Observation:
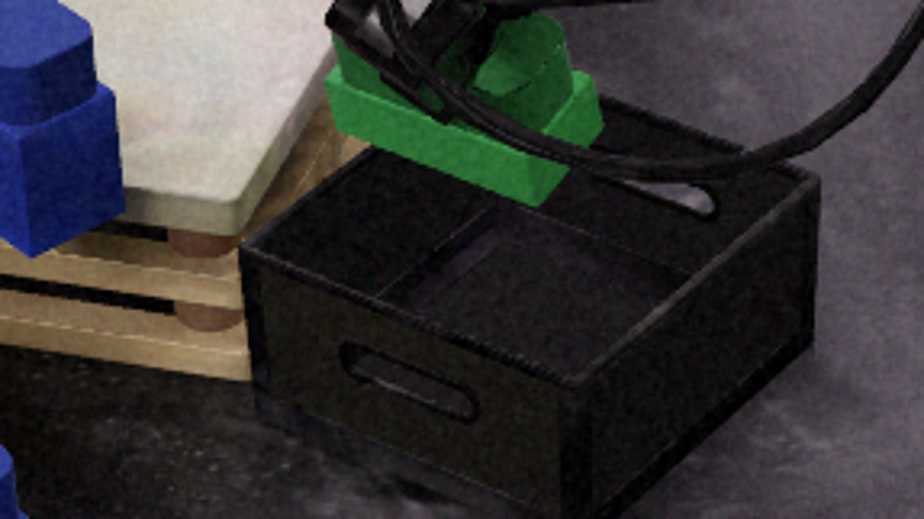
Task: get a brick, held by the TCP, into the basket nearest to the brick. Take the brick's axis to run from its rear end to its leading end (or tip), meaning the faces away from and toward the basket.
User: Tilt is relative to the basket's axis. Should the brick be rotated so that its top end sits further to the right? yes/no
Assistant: yes
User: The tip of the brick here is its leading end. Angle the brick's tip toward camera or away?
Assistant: toward
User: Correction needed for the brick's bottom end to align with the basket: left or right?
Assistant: right
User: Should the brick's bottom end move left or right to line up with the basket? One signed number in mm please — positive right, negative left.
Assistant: 15
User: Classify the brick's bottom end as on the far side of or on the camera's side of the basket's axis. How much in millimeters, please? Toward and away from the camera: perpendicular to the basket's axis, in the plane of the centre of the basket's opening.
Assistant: camera's side, 15 mm
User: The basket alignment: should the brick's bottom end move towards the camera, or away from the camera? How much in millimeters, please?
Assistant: away, 15 mm
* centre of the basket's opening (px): [532, 211]
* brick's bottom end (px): [469, 129]
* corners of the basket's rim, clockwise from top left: [249, 246], [491, 57], [810, 176], [577, 379]
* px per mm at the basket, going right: 3.9
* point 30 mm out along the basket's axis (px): [528, 115]
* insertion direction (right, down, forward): [0.02, 0.83, 0.56]
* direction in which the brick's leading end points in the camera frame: [0.14, 0.69, 0.71]
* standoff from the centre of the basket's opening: 37 mm
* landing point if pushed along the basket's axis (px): [475, 247]
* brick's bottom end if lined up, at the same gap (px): [527, 92]
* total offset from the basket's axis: 22 mm
